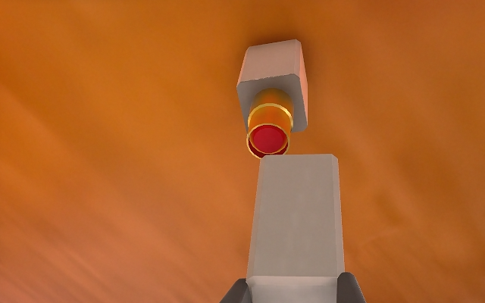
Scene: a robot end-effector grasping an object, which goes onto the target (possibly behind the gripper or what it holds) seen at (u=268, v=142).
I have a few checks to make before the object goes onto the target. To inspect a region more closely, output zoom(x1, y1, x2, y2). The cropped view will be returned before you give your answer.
zoom(170, 43, 430, 303)
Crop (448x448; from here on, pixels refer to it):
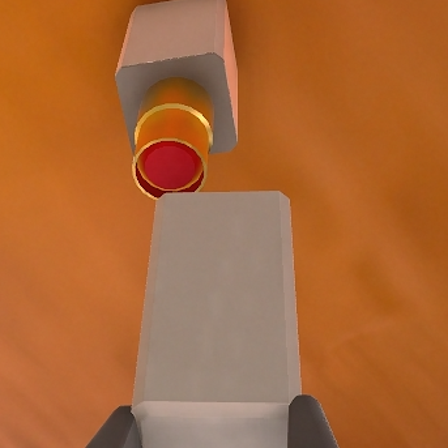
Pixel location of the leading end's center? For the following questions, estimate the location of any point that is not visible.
(224, 242)
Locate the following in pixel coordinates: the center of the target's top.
(169, 171)
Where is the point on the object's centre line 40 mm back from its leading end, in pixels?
(219, 440)
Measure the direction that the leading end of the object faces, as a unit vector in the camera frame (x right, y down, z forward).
[0.10, -0.61, 0.79]
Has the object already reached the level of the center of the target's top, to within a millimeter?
no
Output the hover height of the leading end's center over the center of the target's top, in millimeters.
12.7 mm
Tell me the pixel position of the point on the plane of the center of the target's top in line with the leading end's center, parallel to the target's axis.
(225, 202)
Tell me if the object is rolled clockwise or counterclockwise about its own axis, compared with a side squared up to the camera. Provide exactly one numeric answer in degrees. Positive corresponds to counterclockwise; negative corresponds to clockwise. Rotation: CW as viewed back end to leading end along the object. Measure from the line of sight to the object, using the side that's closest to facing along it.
3
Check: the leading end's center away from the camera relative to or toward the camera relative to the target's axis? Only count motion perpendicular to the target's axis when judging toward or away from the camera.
away
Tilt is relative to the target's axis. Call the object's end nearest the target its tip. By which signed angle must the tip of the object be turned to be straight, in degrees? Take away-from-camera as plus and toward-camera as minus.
+6°
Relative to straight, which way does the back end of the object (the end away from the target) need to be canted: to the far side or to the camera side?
Camera side
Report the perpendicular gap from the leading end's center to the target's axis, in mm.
11.6 mm
